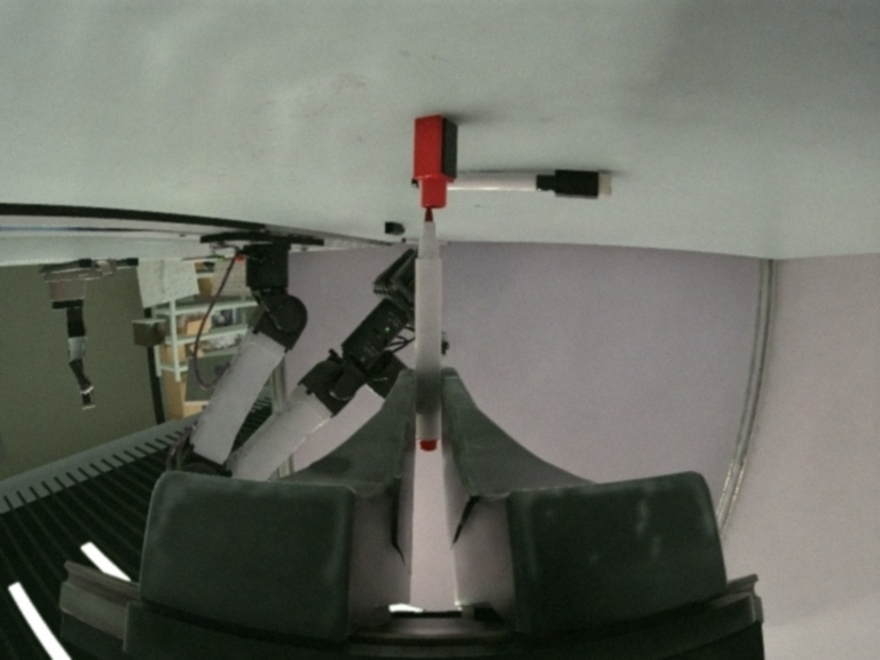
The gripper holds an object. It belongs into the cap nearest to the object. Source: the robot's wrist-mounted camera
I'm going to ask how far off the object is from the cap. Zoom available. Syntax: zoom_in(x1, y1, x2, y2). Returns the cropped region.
zoom_in(360, 170, 480, 290)
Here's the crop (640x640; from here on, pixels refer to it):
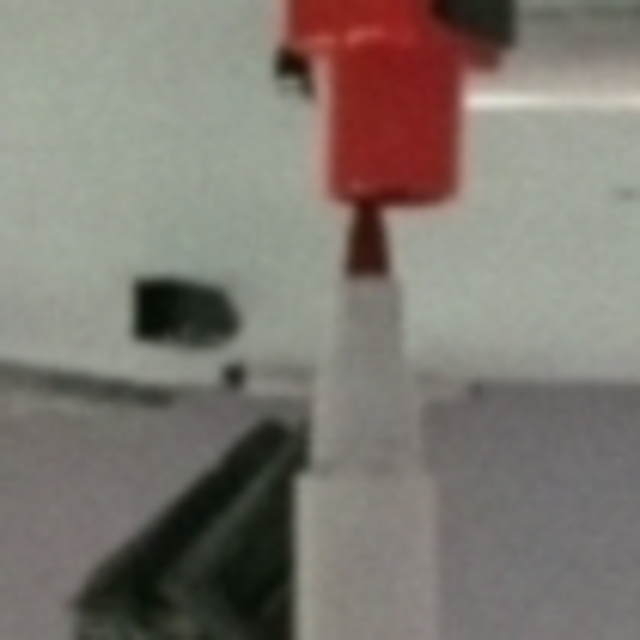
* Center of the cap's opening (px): [392, 198]
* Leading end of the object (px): [367, 203]
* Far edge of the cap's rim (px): [391, 207]
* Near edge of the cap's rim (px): [392, 189]
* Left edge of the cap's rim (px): [337, 197]
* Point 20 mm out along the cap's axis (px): [386, 490]
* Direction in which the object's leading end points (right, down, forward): [0.00, -0.99, -0.13]
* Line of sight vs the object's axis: 80.6°
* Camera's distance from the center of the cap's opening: 15.1 cm
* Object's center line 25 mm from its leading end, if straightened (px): [360, 576]
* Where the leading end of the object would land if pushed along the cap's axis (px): [368, 191]
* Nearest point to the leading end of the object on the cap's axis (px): [392, 210]
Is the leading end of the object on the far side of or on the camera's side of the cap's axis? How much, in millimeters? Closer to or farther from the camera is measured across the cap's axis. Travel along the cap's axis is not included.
Hard to tell from this view: somewhere between 9.0 mm to the camera's side and 2.0 mm to the far side. A closer look or another angle would help.
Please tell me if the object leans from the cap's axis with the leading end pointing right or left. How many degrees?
Left, 0.9°
